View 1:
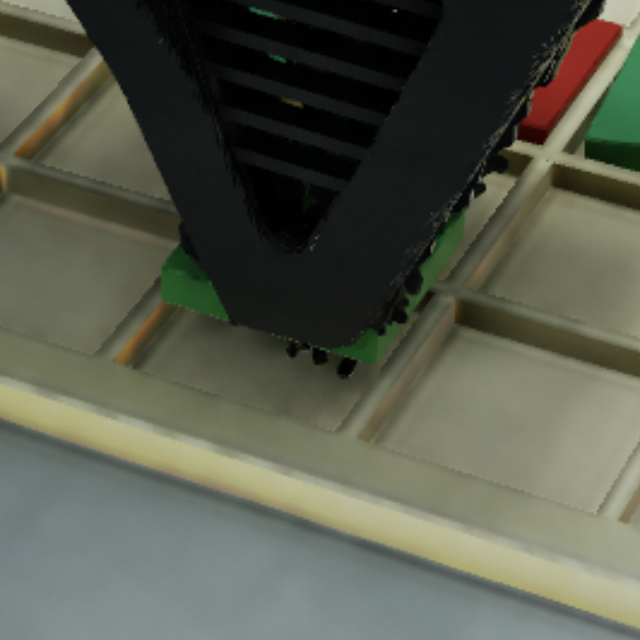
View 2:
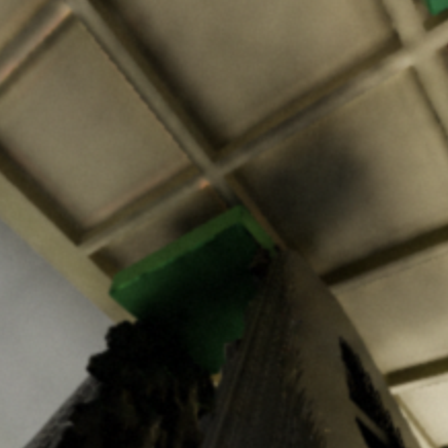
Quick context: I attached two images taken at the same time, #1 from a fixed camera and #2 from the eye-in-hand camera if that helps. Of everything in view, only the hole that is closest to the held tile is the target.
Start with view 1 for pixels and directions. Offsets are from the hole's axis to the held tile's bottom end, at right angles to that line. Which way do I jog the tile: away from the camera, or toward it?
toward
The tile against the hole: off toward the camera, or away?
away
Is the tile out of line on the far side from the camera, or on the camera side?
On the far side from the camera, 4.1 mm.
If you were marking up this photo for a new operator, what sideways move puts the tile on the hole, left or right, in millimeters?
Left, 4.2 mm
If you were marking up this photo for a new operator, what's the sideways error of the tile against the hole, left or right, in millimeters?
Right, 4.2 mm
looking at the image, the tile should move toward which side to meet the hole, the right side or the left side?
the left side
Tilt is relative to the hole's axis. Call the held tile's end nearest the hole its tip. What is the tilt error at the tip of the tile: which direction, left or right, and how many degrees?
Left, 2°
